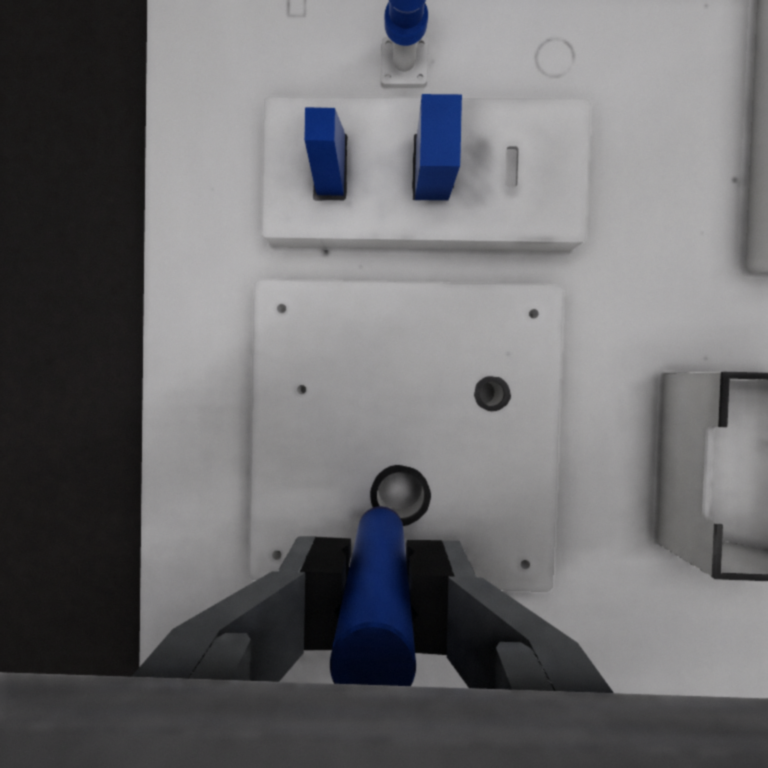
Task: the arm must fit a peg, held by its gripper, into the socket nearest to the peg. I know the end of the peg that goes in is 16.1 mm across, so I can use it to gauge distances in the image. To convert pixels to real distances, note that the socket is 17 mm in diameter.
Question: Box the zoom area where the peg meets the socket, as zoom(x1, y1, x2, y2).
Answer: zoom(240, 420, 570, 750)
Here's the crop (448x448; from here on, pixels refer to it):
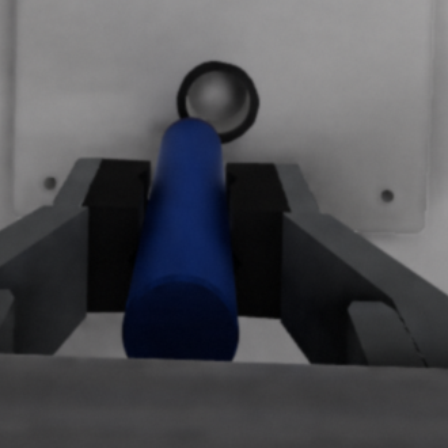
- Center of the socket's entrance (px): (218, 102)
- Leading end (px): (191, 146)
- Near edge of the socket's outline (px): (217, 70)
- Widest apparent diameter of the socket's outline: 65 px
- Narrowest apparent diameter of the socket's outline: 63 px
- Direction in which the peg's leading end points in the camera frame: [0.01, 0.00, 1.00]
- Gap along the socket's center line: 1.5 mm
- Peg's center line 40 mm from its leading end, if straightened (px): (183, 275)
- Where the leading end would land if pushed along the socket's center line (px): (191, 143)
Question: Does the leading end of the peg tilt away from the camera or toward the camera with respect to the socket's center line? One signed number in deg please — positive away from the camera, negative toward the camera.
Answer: 1
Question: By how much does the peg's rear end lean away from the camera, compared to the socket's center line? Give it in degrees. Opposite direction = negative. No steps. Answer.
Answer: -1
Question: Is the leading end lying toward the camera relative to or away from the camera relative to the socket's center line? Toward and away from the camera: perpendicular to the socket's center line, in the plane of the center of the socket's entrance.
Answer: Away
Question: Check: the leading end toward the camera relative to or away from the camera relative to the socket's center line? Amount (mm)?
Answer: Away, 11.1 mm
